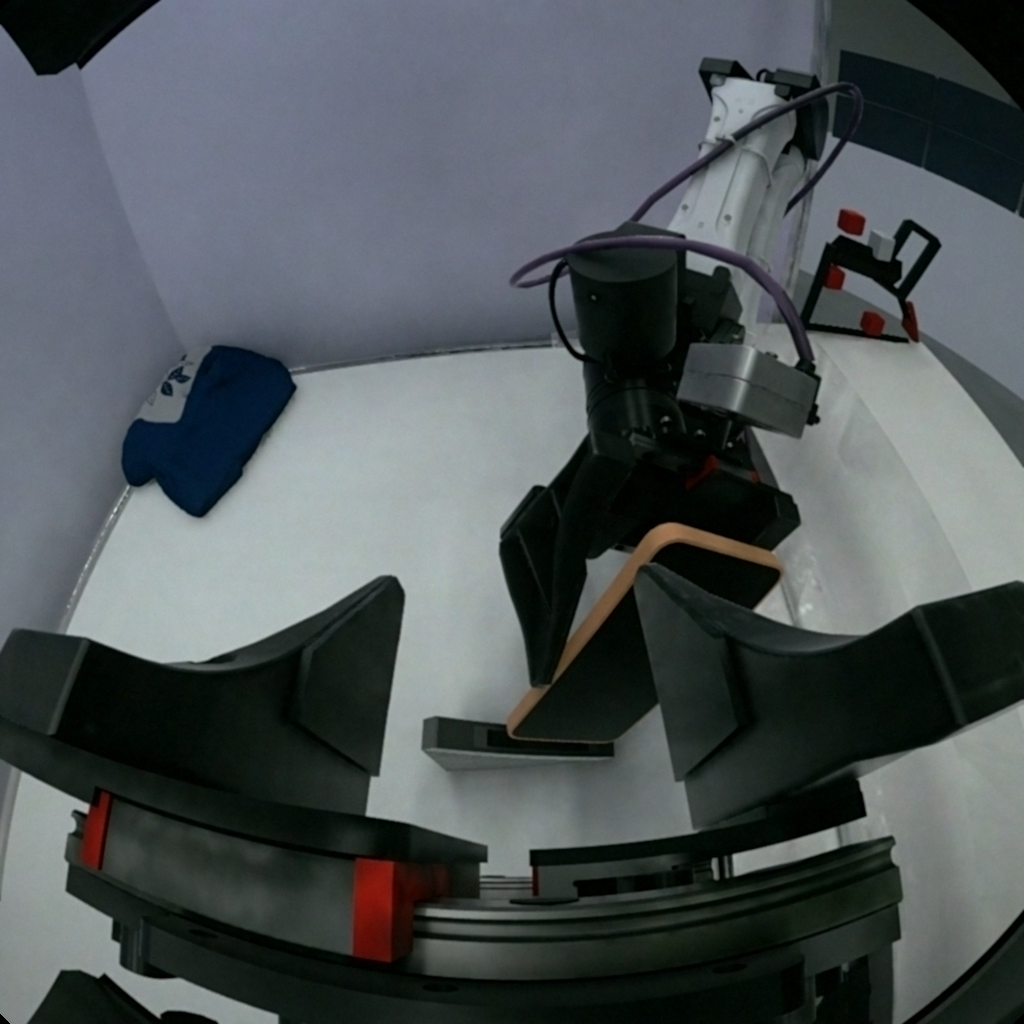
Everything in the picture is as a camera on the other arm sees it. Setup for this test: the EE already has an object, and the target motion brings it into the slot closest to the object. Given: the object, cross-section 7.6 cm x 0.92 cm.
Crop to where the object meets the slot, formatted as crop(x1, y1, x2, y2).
crop(330, 460, 790, 920)
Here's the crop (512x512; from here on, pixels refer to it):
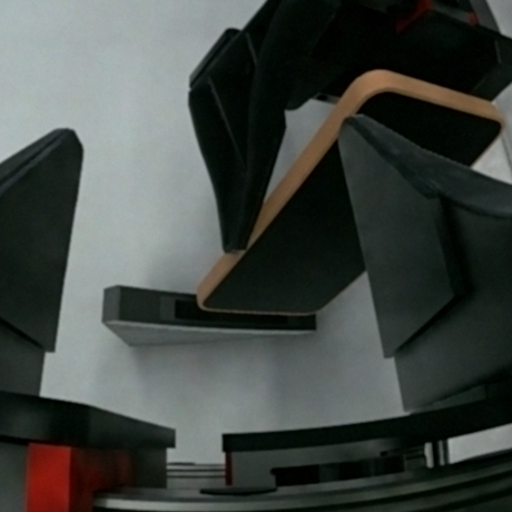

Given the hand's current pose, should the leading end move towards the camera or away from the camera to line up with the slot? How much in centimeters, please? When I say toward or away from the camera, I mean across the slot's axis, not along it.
away, 0.2 cm

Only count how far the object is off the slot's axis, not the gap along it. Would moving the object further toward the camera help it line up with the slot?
No

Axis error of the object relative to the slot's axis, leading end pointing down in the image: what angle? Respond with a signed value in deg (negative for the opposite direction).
21

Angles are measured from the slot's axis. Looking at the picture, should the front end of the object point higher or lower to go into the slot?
higher

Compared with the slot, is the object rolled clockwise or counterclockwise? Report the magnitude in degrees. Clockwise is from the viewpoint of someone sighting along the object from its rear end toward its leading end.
clockwise, 2 degrees

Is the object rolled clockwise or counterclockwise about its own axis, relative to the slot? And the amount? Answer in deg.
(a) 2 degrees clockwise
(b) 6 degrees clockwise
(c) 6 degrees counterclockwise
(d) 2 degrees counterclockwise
a

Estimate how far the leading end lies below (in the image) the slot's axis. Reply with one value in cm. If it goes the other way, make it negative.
-0.2
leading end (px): (257, 306)
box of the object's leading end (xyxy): [199, 295, 309, 315]
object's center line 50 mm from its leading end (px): (303, 259)
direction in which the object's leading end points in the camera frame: [-0.38, 0.75, 0.54]
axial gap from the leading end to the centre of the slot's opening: 2.5 cm
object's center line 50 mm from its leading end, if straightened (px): (318, 293)
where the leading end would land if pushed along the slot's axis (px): (231, 311)
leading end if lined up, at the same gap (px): (260, 309)
